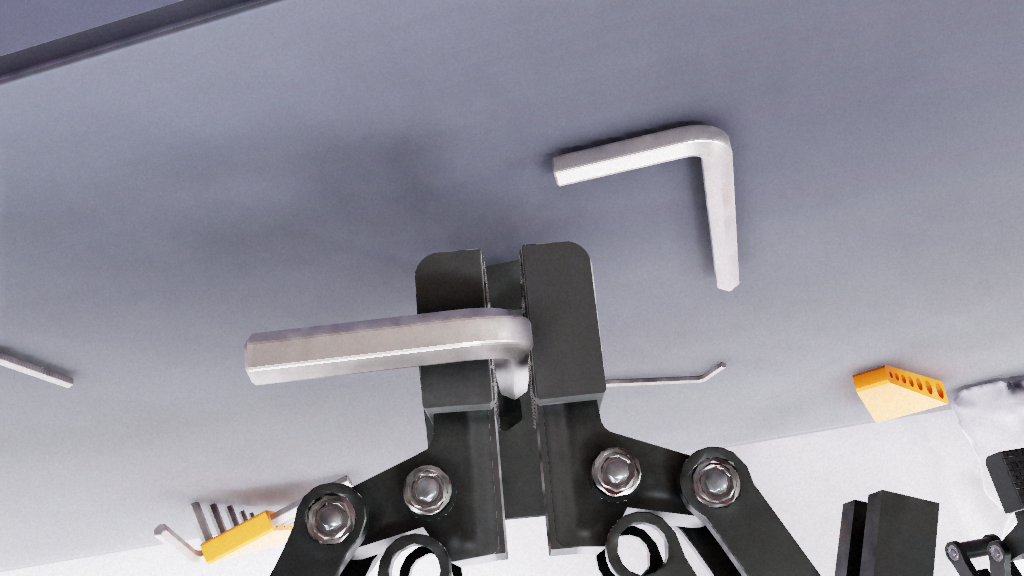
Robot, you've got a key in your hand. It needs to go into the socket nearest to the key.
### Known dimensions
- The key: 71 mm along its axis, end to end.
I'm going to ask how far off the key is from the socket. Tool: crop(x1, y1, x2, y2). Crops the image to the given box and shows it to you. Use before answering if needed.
crop(410, 310, 590, 490)
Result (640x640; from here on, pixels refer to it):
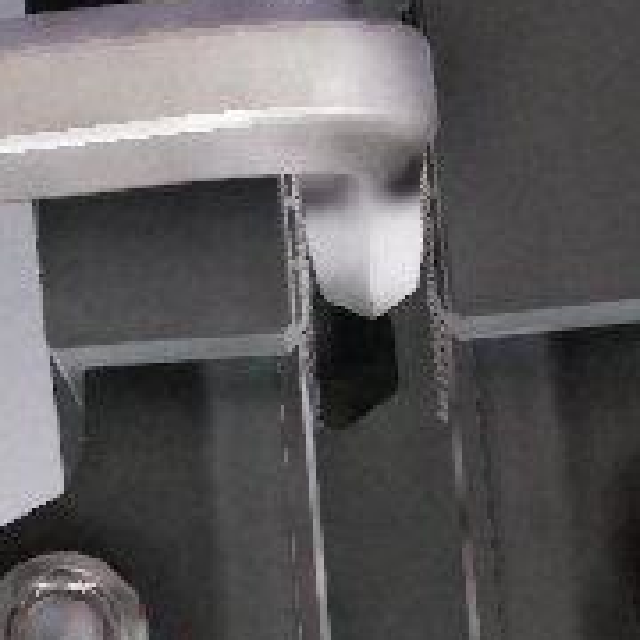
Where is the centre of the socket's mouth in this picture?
x=332, y=359
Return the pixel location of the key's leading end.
x=366, y=265
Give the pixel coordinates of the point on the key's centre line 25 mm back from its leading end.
x=363, y=217
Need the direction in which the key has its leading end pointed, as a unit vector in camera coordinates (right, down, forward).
[0.01, 0.19, 0.98]
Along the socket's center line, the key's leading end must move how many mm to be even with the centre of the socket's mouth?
Can't tell exactly from nearly end-on: probably 0 to 10 mm. A side view would settle it.
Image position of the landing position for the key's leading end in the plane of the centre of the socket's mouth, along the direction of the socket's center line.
x=369, y=264
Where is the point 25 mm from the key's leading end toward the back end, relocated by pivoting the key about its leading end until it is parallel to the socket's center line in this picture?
x=255, y=294
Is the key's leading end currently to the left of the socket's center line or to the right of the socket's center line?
right
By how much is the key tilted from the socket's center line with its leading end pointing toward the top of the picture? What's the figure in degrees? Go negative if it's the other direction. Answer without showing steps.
-8
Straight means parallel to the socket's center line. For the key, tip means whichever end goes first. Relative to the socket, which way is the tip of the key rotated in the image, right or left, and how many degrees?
Left, 10 degrees
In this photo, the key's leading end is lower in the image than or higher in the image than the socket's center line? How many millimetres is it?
higher, 5 mm
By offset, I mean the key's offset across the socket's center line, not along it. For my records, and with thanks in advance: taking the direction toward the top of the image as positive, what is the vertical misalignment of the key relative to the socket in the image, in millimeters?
+5 mm
